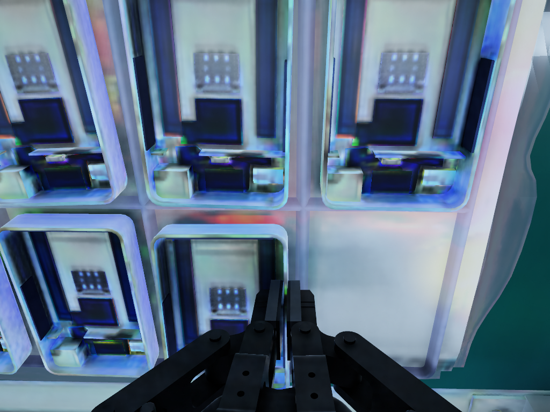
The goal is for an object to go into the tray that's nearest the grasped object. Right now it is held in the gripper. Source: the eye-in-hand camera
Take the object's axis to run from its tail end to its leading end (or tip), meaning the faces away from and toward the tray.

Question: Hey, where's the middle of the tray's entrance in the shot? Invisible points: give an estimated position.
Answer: (229, 299)
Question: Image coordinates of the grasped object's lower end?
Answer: (229, 310)
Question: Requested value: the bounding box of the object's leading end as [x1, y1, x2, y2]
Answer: [162, 222, 288, 387]
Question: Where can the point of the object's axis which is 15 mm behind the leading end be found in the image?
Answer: (224, 325)
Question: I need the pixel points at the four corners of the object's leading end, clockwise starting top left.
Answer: (162, 223), (286, 222), (288, 387), (180, 384)
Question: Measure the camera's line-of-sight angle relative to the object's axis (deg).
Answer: 33 degrees
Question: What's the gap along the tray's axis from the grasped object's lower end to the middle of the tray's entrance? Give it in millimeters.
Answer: 8.6 mm
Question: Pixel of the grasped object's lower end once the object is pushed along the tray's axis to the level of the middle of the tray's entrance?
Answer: (231, 300)
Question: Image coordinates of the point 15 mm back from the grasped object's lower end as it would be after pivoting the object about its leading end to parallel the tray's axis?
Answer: (225, 329)
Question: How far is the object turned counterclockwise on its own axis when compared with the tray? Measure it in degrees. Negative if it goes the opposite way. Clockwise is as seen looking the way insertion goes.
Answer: +1
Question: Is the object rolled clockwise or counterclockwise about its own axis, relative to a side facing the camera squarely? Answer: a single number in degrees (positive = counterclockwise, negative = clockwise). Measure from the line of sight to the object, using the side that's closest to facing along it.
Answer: +18
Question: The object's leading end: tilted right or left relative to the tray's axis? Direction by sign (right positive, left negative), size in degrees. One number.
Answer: +2
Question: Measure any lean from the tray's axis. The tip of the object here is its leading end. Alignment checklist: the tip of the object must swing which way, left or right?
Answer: left
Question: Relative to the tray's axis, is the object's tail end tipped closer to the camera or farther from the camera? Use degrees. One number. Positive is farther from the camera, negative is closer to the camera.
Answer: -9
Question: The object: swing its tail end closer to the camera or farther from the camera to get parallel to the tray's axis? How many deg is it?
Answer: Farther, 9 degrees
